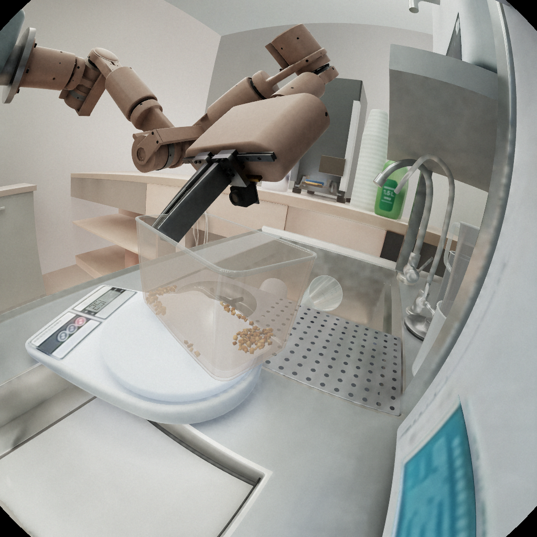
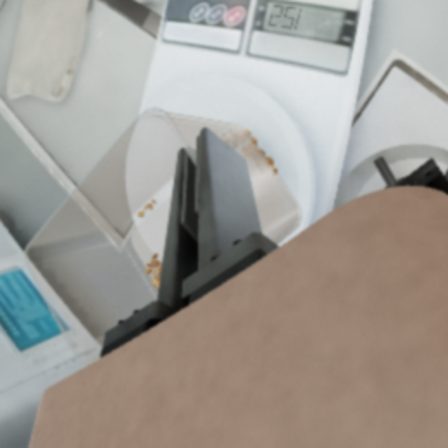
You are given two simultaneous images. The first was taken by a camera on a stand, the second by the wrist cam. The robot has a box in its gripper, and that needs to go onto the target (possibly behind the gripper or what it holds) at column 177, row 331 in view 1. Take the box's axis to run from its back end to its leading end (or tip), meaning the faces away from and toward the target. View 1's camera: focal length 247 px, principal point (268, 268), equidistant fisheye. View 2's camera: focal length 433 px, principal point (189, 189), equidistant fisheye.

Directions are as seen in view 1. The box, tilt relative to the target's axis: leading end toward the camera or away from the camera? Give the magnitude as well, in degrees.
0°
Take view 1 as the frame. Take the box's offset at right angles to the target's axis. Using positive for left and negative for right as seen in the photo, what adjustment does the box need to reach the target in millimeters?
+25 mm
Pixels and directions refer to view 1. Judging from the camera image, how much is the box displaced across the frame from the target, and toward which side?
25 mm toward the right
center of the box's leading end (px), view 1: (206, 322)
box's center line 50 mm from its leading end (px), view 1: (209, 269)
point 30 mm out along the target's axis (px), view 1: (176, 301)
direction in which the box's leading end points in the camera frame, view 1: [-0.16, 0.92, 0.35]
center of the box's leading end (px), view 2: (200, 226)
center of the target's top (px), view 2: (205, 184)
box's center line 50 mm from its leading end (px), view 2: (150, 243)
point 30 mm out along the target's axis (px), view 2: (178, 189)
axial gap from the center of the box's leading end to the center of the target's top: 10 mm
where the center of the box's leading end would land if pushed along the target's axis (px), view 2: (208, 223)
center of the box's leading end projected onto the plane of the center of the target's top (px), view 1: (205, 332)
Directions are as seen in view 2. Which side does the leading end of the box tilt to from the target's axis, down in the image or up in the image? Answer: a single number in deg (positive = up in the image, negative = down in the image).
1
